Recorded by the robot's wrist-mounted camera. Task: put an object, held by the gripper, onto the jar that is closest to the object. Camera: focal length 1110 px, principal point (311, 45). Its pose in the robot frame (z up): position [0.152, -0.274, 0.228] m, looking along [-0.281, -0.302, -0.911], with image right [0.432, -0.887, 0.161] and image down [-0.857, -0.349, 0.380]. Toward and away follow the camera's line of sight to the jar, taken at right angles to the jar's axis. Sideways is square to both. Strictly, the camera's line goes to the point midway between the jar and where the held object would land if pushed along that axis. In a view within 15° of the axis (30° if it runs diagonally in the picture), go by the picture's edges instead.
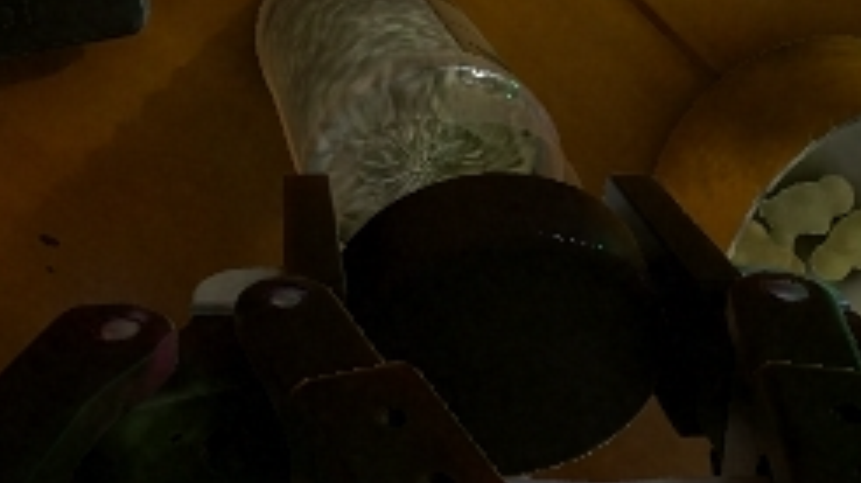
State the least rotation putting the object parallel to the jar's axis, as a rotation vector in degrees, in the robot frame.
[4, 10, 0]
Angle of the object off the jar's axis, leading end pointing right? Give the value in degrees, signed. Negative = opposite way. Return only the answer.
10.1
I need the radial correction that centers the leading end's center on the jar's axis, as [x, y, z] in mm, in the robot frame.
[1.0, -0.9, 0.0]
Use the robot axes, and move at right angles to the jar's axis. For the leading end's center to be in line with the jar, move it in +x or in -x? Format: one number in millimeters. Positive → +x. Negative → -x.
1.0
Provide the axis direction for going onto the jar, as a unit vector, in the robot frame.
[0.00, 0.00, -1.00]
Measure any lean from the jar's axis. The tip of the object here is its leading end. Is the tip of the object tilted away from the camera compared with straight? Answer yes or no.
no
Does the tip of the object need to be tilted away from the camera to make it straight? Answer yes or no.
yes
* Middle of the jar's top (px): (438, 191)
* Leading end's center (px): (484, 299)
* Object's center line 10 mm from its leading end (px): (496, 351)
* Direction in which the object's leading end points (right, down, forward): [-0.03, -0.50, 0.87]
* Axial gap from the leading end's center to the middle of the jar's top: 29.3 mm
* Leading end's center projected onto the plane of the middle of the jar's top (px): (430, 194)
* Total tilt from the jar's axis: 10.5°
